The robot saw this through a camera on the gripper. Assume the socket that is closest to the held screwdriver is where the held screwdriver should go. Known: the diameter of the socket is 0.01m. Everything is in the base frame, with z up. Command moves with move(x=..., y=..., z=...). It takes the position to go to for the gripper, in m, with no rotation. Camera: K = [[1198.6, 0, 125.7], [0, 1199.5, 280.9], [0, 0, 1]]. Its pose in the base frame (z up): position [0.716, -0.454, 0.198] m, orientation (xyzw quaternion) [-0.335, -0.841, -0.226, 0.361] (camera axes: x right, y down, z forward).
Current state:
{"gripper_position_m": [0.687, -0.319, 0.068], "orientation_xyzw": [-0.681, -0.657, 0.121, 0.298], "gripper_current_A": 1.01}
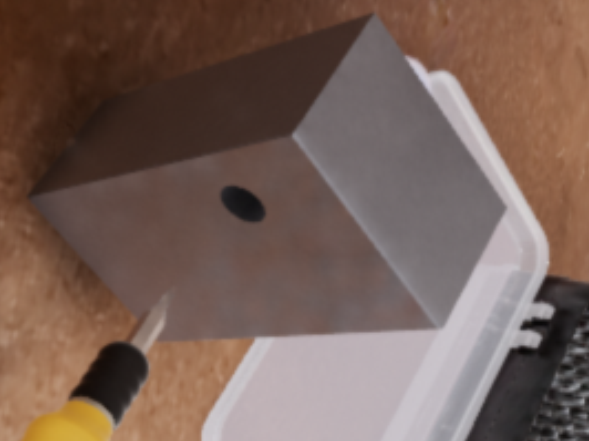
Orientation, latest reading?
[-0.681, -0.657, 0.121, 0.298]
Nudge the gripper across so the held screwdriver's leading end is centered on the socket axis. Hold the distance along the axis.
move(x=0.687, y=-0.322, z=0.073)
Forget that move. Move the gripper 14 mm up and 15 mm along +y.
move(x=0.687, y=-0.304, z=0.082)
